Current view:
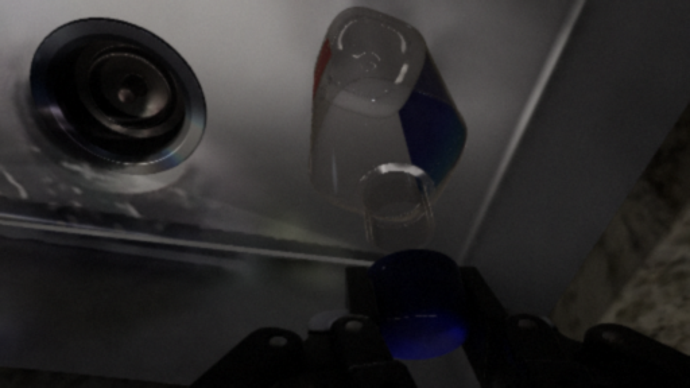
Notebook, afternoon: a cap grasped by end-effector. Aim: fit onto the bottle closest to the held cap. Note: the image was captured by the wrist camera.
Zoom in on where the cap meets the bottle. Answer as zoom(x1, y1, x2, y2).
zoom(270, 90, 520, 340)
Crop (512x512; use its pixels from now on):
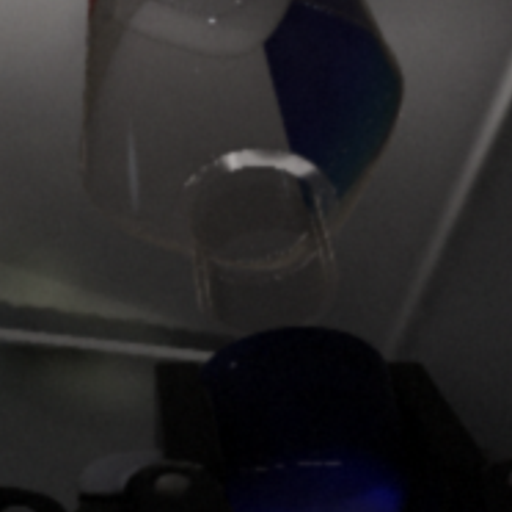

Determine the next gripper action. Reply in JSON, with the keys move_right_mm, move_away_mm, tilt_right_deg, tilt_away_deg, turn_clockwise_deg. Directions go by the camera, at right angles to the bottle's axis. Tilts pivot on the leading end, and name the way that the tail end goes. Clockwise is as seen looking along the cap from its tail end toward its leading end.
{"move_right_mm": -0.8, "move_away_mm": -2.0, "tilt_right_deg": 3, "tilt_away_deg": -10, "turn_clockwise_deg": 0}

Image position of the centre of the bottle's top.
[266, 287]

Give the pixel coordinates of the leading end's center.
[290, 385]

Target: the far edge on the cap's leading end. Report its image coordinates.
[300, 437]

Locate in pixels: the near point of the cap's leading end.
[278, 326]

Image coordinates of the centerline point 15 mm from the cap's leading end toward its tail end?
[302, 470]

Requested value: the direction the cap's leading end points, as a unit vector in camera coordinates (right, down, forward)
[-0.02, -0.72, 0.70]

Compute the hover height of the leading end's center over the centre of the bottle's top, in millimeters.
22.6

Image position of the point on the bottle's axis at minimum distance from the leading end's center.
[283, 378]

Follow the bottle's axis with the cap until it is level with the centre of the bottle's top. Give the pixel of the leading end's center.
[272, 295]

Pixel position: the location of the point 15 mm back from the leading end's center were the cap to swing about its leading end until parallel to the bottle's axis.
[304, 458]

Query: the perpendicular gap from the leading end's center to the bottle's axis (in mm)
2.1
